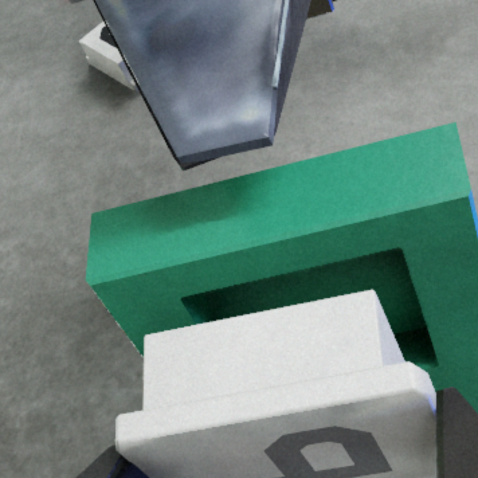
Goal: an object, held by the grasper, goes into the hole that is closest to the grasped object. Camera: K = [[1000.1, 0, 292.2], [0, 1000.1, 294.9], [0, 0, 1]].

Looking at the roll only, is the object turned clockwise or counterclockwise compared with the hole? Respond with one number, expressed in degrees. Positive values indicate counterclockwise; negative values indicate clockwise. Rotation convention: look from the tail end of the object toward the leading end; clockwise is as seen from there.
0
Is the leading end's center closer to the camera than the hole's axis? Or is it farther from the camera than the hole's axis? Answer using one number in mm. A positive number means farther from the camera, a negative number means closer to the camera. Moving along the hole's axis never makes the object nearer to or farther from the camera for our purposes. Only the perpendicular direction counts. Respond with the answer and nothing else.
-14.2
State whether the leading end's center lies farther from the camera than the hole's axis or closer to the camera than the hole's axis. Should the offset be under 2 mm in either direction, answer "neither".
Closer
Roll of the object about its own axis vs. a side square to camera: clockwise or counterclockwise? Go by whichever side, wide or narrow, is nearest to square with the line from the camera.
Counterclockwise
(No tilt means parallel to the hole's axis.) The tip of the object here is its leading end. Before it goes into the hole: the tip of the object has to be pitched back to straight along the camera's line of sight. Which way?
Away from the lens
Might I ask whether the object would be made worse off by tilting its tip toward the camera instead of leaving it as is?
Yes
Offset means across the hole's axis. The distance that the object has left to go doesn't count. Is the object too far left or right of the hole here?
left
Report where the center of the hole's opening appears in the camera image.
(317, 334)
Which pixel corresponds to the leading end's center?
(288, 362)
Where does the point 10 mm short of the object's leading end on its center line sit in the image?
(294, 451)
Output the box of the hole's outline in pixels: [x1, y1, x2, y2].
[179, 246, 439, 405]
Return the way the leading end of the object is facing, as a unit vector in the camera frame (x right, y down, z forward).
[-0.06, -0.85, 0.53]
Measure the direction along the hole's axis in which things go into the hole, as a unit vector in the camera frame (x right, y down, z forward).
[-0.06, -0.79, 0.62]
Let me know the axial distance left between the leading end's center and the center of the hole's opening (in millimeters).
13.5
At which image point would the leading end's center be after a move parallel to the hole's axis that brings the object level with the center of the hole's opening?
(282, 262)
